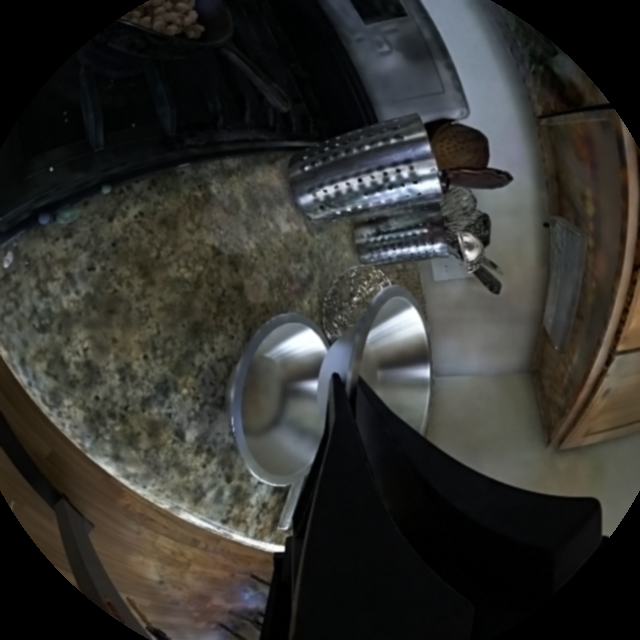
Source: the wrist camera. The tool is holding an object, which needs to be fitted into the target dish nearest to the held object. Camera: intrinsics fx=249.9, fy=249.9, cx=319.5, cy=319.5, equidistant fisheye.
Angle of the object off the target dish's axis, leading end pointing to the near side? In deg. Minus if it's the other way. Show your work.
If it were straight, the object would be seen about 67° from end-on
It's seen about 56° from end-on
Its rear end leans 67 - 56 = 11° to the near side, so its leading end points to the far side
So: -11

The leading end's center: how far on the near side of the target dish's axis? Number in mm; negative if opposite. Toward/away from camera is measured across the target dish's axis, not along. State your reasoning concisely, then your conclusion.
Leading end at [347, 385], target dish at [300, 401]
Gap along the axis ≈ 35.0 mm
Pushed straight in, it lands at [309, 383]
Its miss has a component of 7.6 px to the far side
Scale that way ≈ 0.66 px/mm
Offset = 7.6 / 0.66 = 11.5 mm
So: -11.5

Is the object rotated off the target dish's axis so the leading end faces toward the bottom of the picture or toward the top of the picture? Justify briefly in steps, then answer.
Leading end at [347, 385]
30 mm back along its center line: [382, 388]
If it were straight, that would be at [385, 386]
The difference has a component of 2.6 px toward the bottom of the picture
At about 1.37 px/mm, that's 2.6 / 1.37 = 1.9 mm
Its rear end leans asin(1.9 / 30) = 4° that way, so its leading end points toward the top of the picture
So: Up

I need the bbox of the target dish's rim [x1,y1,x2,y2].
[242, 322, 335, 477]

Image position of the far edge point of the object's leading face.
[370, 388]

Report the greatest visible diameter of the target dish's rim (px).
156

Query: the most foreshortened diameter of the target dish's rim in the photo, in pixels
92

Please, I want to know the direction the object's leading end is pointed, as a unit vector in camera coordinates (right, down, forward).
[-0.76, 0.07, 0.65]
